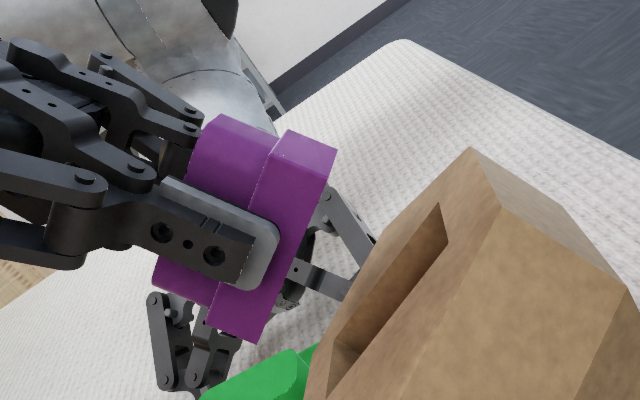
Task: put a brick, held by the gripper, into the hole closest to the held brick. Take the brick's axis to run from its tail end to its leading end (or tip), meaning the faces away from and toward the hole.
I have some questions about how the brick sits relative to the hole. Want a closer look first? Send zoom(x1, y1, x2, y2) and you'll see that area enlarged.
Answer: zoom(160, 40, 520, 400)
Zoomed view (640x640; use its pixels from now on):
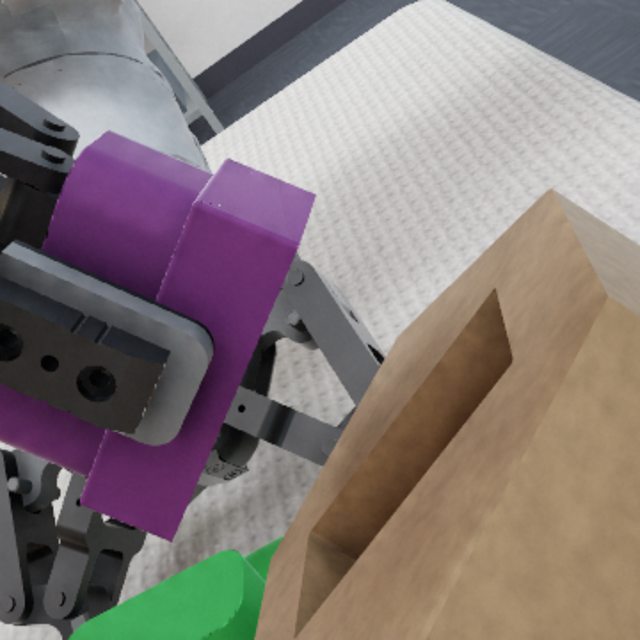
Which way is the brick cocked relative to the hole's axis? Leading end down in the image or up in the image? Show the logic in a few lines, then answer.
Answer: Leading end at (244, 366)
10 mm back along its center line: (194, 345)
If it were straight, that would be at (198, 338)
The difference has a component of 8.3 px down in the image
At about 5.47 px/mm, that's 8.3 / 5.47 = 1.5 mm
Its tail end leans asin(1.5 / 10) = 9° that way, so its leading end points up in the image
Final answer: Up
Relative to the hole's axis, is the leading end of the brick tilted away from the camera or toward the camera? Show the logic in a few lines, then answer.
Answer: If it were straight, the brick would be seen about 84° from end-on
It's seen about 89° from end-on
Its tail end leans 89 - 84 = 5° away from the camera, so its leading end points toward the camera
Final answer: Toward
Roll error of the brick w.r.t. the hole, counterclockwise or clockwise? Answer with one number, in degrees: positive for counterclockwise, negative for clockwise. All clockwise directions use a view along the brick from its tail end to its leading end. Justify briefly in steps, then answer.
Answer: Across its leading end, its midline runs from (188, 499) to (308, 217)
Matched to the hole, that would run from (187, 501) to (309, 216)
So it's rolled about 1° clockwise
Final answer: -1
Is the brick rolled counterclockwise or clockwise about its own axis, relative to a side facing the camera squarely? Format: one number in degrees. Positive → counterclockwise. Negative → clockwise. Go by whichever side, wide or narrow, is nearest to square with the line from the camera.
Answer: -27
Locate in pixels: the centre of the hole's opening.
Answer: (396, 459)
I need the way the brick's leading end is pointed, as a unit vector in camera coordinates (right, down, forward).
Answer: [0.92, 0.39, 0.03]
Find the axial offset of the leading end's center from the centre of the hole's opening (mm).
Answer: 33.5
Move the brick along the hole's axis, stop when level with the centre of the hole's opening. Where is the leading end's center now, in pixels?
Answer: (397, 459)
